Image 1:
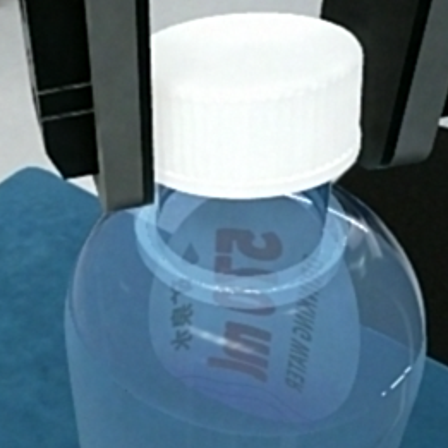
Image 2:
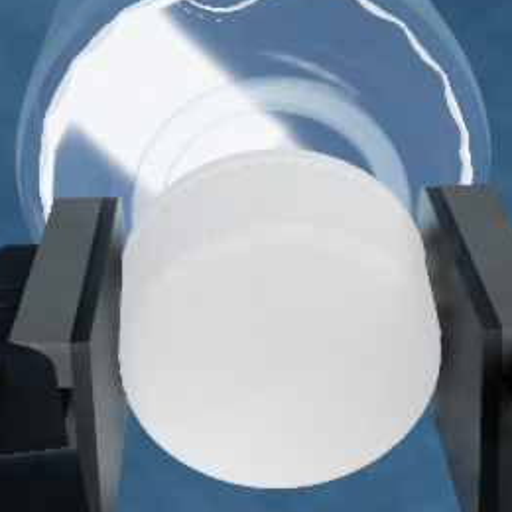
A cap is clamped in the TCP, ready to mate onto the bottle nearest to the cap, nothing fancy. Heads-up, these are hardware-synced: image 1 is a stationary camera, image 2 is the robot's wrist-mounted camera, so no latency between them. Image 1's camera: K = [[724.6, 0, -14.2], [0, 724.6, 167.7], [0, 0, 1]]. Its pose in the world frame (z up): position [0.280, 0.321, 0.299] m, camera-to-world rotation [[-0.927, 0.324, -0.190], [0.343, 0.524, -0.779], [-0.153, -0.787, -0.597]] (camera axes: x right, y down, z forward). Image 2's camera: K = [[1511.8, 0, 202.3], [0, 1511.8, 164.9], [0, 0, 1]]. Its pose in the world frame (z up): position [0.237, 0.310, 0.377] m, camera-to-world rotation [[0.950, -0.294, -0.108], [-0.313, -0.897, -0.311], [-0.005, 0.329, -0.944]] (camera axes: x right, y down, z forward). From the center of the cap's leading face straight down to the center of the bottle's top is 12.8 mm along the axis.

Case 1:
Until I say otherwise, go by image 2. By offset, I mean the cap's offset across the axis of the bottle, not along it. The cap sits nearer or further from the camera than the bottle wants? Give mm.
Further, 2 mm.
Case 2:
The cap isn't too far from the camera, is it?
Yes, it is.
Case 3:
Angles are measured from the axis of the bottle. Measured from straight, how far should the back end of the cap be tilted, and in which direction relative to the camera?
9.1°, toward the camera
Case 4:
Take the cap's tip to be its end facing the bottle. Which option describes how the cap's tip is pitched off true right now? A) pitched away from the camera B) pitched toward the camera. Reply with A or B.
B
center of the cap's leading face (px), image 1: (238, 142)
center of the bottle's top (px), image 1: (236, 216)
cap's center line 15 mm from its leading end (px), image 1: (237, 46)
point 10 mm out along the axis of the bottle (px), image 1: (240, 165)
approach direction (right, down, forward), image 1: [0.15, 0.79, 0.60]
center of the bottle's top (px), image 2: (271, 220)
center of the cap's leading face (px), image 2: (273, 283)
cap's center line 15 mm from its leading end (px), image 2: (281, 368)
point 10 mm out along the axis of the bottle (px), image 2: (274, 255)
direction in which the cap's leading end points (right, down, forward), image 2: [-0.01, -0.47, 0.88]
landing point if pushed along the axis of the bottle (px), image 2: (268, 237)
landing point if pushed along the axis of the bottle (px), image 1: (234, 207)
